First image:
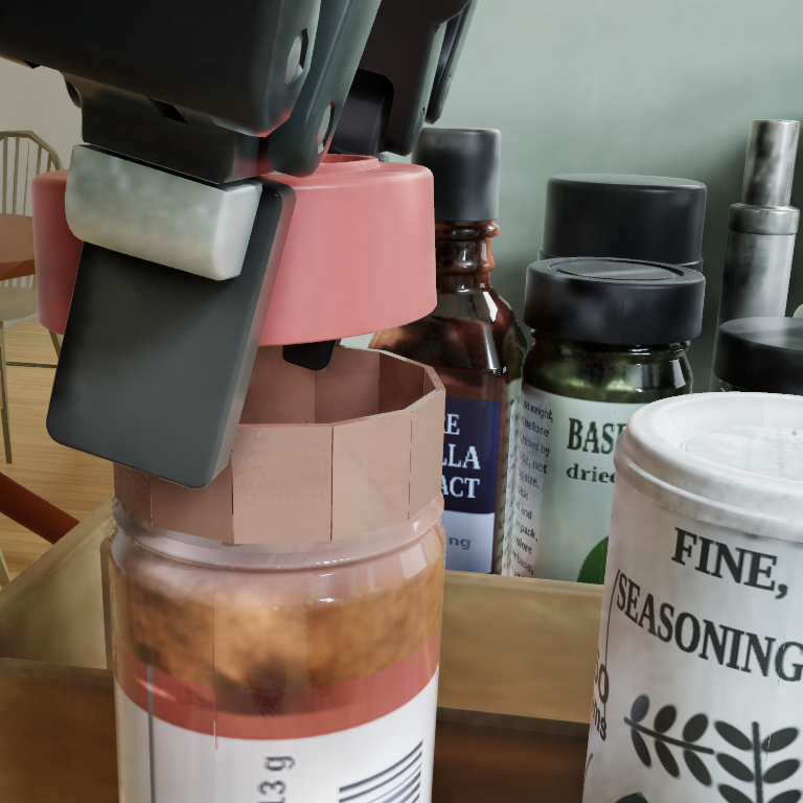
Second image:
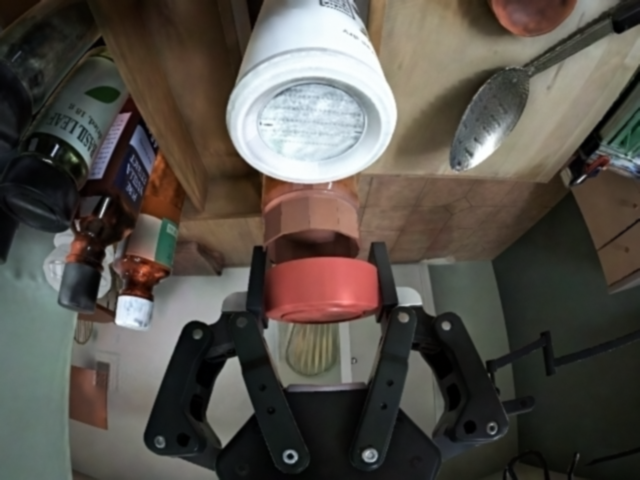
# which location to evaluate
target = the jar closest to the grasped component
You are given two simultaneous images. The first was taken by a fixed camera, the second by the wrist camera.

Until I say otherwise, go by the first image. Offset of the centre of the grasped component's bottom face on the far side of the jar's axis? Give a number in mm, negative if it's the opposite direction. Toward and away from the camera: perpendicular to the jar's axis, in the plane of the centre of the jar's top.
-2.3
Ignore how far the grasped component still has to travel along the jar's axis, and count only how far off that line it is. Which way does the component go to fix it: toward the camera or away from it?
Away from the camera, 2.3 mm.
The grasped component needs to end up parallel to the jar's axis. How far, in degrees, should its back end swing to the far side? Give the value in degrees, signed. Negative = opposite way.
-1
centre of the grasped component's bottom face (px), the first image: [242, 306]
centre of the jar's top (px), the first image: [280, 378]
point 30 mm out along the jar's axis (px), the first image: [279, 175]
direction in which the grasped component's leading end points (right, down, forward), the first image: [0.01, 0.96, 0.27]
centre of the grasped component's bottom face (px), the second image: [320, 276]
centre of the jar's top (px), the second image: [312, 252]
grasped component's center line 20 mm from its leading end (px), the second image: [322, 316]
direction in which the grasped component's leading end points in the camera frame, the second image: [-0.04, -0.91, 0.41]
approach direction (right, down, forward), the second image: [-0.05, -0.90, 0.44]
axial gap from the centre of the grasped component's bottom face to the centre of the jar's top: 11.4 mm
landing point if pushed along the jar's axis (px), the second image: [319, 255]
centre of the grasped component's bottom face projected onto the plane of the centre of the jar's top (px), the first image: [243, 382]
